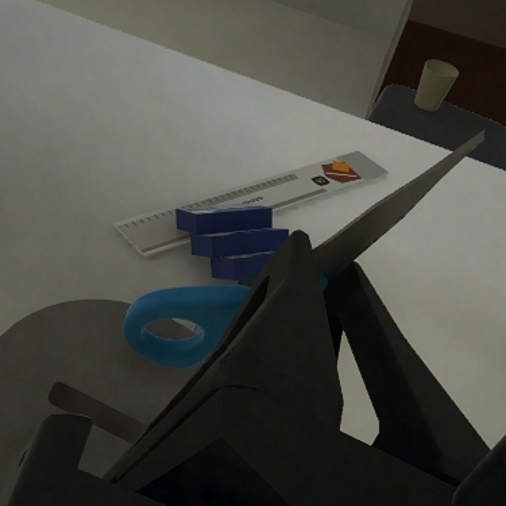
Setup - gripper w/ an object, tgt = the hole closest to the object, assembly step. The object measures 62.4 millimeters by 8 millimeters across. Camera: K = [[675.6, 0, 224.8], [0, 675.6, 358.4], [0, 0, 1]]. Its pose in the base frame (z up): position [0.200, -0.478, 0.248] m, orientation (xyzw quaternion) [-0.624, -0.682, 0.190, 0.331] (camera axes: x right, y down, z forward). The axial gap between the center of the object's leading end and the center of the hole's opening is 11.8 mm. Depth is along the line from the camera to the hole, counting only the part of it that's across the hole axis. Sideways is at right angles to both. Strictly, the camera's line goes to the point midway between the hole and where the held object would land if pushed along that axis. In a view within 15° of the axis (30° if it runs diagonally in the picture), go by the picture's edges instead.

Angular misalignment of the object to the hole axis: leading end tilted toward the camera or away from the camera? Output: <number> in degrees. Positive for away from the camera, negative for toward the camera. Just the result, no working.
11.1
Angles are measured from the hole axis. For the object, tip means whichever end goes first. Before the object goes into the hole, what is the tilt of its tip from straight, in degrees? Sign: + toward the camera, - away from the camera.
-11.1°
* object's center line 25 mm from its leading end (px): [224, 343]
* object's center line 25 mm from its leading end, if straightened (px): [228, 331]
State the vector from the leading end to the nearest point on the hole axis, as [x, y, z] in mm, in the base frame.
[23.8, -11.9, 0.9]
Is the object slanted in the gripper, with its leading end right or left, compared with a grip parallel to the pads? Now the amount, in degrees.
0.1° left
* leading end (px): [192, 370]
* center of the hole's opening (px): [138, 433]
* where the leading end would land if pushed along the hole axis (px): [177, 386]
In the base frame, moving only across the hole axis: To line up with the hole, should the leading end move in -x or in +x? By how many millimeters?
24 mm +x
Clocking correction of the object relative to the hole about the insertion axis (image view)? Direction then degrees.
CW 6.1 deg
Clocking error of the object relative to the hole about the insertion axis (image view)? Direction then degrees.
CCW 6.1 deg
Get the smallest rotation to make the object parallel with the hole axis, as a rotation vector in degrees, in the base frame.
[-2, -11, 4]
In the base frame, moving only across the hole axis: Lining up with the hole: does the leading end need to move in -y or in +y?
-y
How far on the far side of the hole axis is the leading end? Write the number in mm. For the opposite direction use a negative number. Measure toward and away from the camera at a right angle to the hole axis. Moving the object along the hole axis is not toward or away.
27
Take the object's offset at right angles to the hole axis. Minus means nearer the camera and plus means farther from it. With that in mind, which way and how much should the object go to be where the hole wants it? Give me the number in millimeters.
-27 mm
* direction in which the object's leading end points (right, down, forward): [-0.45, 0.35, 0.82]
